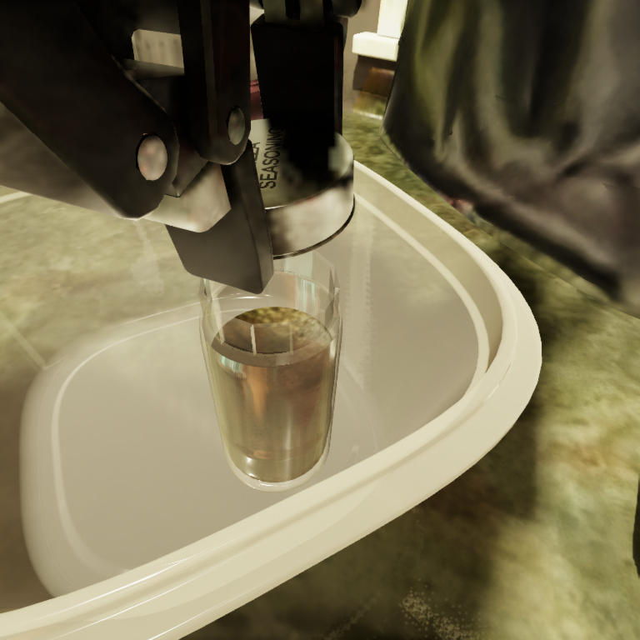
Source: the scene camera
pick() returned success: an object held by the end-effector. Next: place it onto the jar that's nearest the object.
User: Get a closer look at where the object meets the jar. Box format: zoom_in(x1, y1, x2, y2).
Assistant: zoom_in(110, 90, 400, 380)
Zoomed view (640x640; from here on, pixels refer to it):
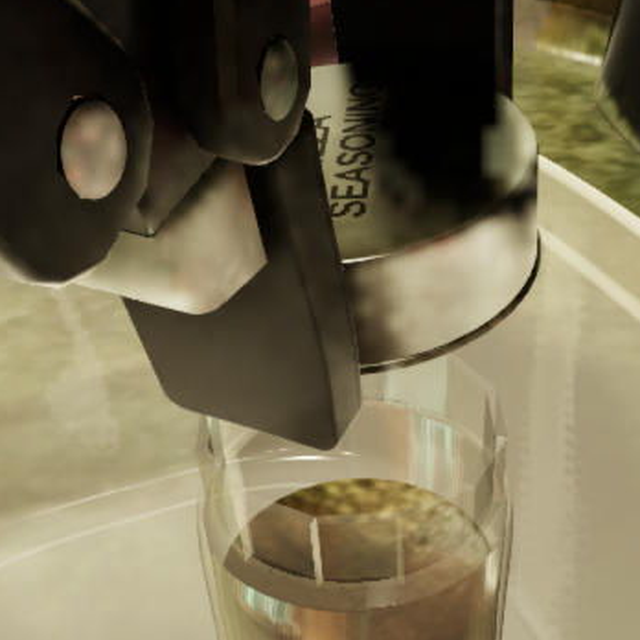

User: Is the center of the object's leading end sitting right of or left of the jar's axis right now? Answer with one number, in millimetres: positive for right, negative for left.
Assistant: 1.5

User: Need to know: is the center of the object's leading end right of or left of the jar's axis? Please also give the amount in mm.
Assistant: Right, 1.5 mm

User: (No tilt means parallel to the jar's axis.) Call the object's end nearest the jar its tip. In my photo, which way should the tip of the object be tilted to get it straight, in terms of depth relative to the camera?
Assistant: Toward the camera

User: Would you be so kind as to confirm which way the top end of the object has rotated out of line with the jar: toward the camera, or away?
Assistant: Toward

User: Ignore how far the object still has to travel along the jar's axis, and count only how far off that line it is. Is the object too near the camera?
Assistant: No

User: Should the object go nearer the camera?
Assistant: Yes
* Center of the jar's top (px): [353, 416]
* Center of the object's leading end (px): [359, 258]
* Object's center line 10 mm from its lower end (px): [347, 184]
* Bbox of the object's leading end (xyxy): [177, 161, 541, 382]
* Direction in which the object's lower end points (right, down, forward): [0.06, 0.64, 0.77]
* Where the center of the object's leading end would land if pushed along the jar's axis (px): [362, 351]
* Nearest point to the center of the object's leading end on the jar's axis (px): [348, 319]
